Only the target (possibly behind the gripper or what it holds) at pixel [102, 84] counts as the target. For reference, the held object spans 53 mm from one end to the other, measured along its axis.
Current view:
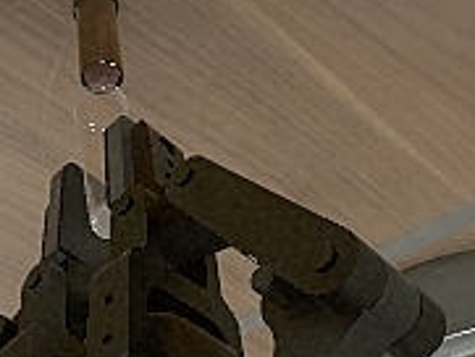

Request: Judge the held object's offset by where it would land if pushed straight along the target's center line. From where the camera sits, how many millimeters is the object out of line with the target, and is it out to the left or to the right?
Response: 2 mm, to the left
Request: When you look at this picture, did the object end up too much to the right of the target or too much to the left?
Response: left
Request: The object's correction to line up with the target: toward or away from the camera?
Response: Toward
